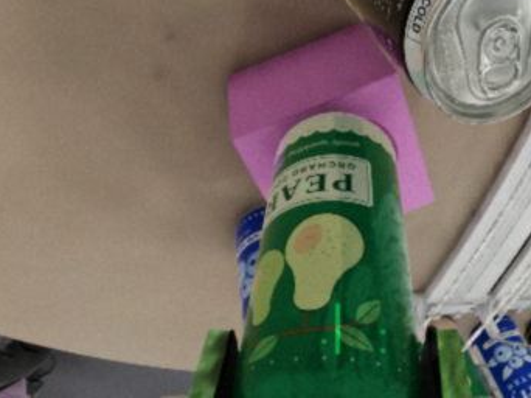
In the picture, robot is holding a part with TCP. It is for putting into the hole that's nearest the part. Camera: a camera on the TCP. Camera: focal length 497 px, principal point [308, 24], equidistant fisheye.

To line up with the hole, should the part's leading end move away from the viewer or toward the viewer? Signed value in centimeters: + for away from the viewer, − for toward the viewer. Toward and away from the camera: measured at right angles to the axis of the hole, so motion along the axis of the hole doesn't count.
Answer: 1.8
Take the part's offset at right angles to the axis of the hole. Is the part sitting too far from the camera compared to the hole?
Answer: No
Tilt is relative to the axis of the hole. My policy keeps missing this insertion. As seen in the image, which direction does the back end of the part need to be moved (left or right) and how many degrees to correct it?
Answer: Right, 14 degrees
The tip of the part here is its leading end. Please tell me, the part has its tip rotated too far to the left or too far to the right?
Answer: Too far to the right.
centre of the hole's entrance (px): [344, 165]
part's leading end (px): [336, 154]
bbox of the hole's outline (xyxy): [288, 118, 398, 208]
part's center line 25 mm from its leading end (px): [335, 192]
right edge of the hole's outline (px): [396, 144]
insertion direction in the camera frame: [-0.18, -0.35, 0.92]
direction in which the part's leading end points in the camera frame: [0.06, -0.40, 0.92]
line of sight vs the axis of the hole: 40 deg
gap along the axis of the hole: 1.2 cm
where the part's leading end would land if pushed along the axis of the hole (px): [330, 139]
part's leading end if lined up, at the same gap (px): [350, 181]
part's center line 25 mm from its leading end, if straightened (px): [349, 189]
